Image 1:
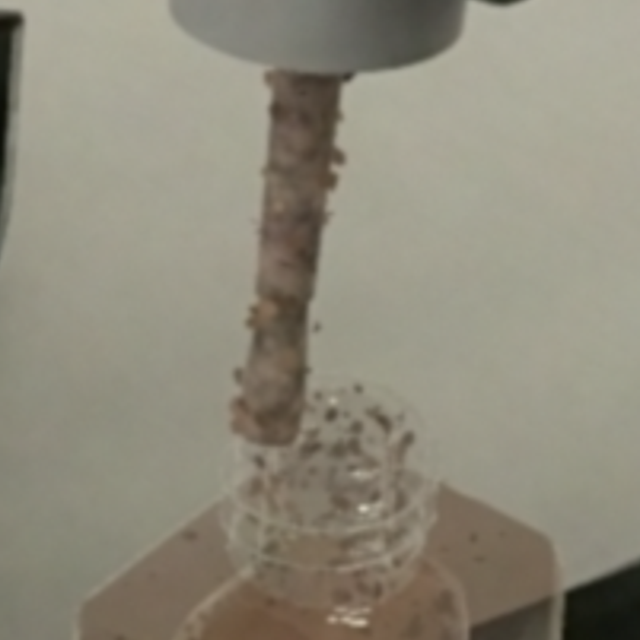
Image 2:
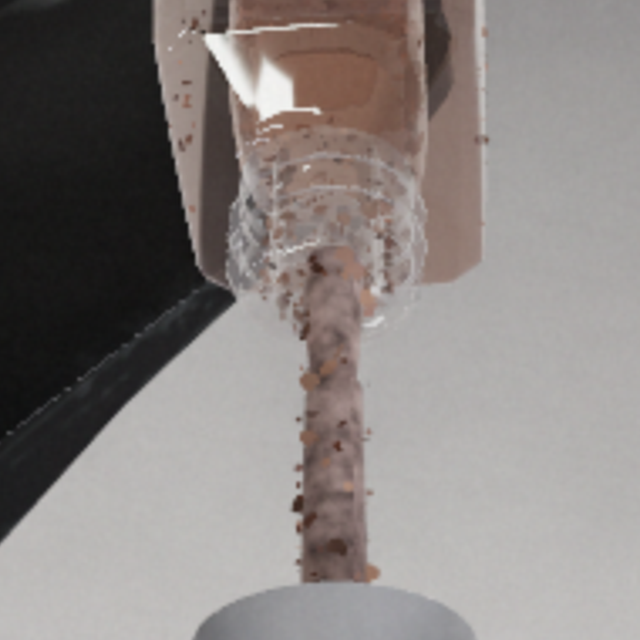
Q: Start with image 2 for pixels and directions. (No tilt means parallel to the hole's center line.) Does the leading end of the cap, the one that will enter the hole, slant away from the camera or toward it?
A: toward

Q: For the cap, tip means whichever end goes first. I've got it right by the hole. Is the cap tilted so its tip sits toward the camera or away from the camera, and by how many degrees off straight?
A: Tip toward the camera, 4°

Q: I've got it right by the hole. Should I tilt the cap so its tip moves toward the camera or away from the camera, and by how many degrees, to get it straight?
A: Tip away from the camera, 4°

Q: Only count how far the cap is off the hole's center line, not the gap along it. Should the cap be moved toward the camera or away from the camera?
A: away from the camera

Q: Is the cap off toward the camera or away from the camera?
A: toward the camera

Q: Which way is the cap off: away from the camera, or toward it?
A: toward
